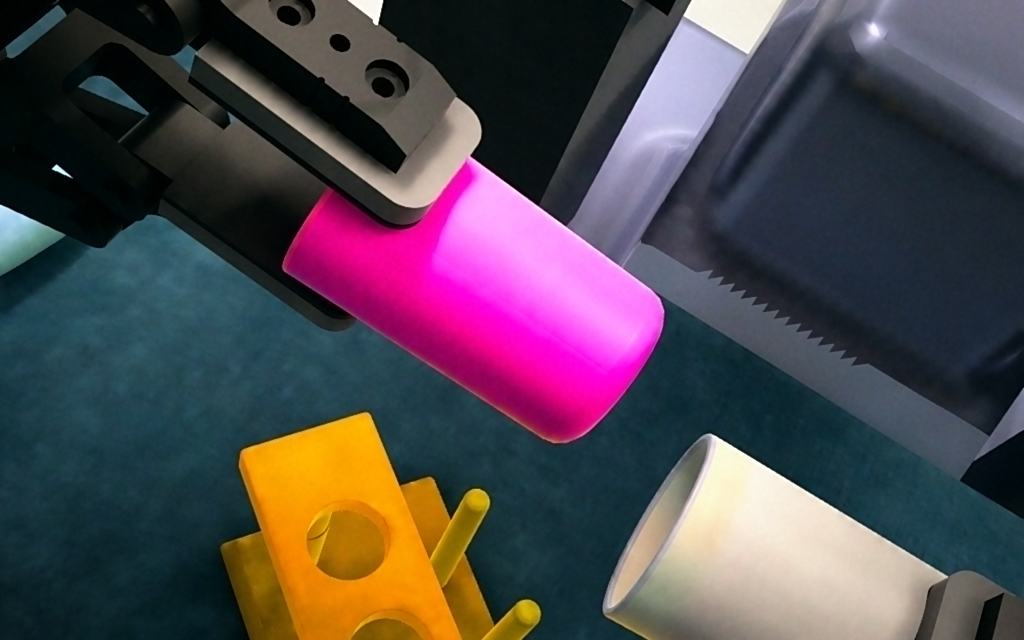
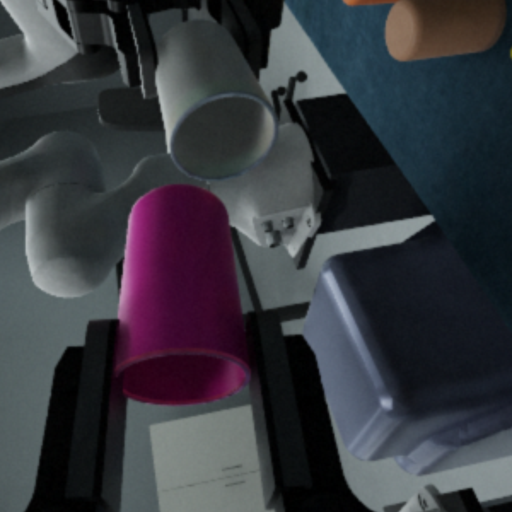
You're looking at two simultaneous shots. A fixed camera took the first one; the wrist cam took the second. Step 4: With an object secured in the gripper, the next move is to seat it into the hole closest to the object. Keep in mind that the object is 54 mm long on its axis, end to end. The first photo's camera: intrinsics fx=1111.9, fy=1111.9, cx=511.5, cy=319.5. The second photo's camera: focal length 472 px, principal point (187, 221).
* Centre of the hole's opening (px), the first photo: (656, 522)
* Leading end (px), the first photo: (618, 379)
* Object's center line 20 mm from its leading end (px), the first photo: (520, 306)
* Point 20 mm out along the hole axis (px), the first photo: (556, 461)
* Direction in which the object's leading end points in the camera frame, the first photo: [0.80, 0.59, 0.08]
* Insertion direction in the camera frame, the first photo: [0.86, 0.52, -0.04]
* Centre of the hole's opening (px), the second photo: (224, 141)
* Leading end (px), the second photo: (178, 211)
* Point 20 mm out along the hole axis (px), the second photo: (241, 184)
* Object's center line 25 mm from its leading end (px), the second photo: (181, 281)
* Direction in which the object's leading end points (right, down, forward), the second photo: [-0.04, -0.77, 0.64]
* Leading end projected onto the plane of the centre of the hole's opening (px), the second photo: (168, 170)
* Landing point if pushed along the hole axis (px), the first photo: (718, 439)
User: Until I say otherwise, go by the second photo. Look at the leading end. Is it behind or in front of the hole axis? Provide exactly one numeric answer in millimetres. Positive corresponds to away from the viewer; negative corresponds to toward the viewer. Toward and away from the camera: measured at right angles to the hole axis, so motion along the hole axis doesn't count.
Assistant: 4.9
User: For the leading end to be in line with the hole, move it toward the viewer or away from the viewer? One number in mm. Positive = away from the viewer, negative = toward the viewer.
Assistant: -4.9
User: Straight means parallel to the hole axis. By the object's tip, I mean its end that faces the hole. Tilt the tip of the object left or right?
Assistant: Left
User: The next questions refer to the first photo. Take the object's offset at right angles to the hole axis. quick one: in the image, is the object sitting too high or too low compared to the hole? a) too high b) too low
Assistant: a
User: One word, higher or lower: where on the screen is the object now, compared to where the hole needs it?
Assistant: higher
